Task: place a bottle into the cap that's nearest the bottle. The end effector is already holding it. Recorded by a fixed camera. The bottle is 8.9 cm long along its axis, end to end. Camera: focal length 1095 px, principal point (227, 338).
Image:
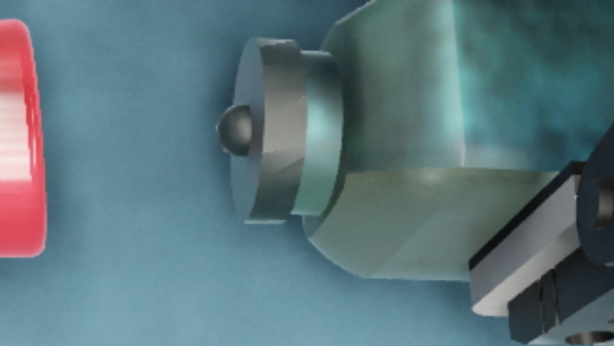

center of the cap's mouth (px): (35, 139)
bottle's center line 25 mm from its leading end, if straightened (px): (399, 121)
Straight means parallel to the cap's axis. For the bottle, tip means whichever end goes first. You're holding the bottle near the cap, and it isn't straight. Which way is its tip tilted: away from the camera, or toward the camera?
away
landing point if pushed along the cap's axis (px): (35, 137)
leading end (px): (216, 129)
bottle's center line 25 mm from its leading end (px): (403, 139)
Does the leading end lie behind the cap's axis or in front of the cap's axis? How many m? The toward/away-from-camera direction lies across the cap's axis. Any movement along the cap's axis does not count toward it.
Unclear from this view: somewhere between 0.0040 m in front and 0.0130 m behind. I'd look again from closer, or from another side.
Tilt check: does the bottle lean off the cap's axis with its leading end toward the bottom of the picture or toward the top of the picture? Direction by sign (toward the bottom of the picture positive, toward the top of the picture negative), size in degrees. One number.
-6
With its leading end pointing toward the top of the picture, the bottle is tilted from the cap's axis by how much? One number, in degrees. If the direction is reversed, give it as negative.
6
